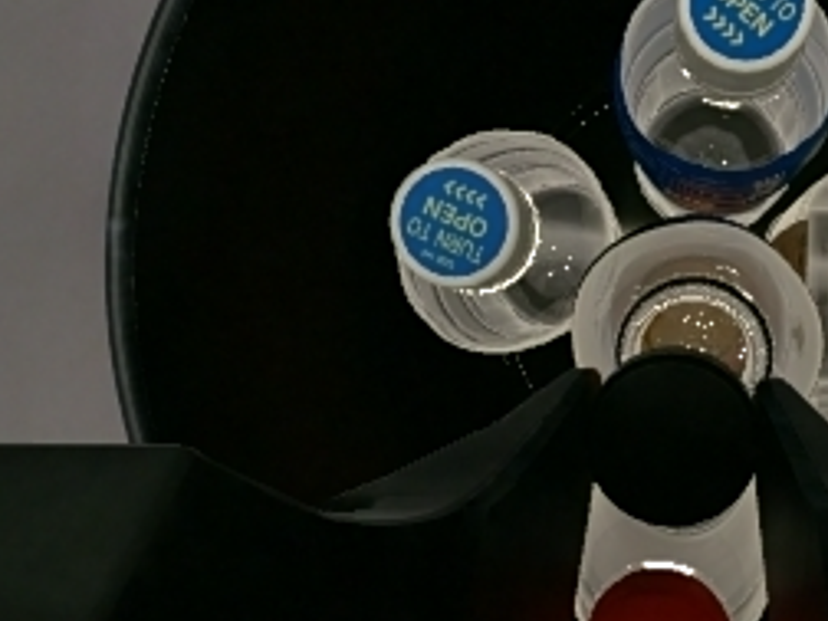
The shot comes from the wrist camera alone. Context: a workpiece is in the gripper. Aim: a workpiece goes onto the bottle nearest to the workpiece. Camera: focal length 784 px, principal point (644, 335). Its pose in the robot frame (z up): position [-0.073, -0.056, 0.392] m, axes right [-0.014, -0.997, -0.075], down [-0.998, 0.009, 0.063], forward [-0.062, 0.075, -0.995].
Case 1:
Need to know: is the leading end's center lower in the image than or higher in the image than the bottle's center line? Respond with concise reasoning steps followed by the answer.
Leading end at (673, 428), bottle at (692, 361)
Gap along the axis ≈ 1.5 mm
Pushed straight on, it lands at (673, 427)
Its miss has a component of 66.2 px toward the bottom of the picture
Scale that way ≈ 5.47 px/mm
Offset = 66.2 / 5.47 = 12.1 mm
So: Lower

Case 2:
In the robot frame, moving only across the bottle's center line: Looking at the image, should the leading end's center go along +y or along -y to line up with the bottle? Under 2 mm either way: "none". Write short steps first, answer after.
Move right ≈ 3.3 mm, along [-0.01, -1.00, 0.00]
Move toward the bottom of the picture ≈ -12.1 mm, along [-1.00, 0.01, 0.00]
y: 3.3 × -1.0 + -12.1 × 0.01 = -3.4 mm
So: -y

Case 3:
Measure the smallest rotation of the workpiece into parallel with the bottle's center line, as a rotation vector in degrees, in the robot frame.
[0, 2, 0]
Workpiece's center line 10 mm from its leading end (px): (671, 441)
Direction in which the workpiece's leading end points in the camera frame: [0.07, -0.09, 0.99]
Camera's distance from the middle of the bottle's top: 14.2 cm
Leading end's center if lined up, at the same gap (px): (692, 361)
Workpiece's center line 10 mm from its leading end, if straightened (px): (671, 439)
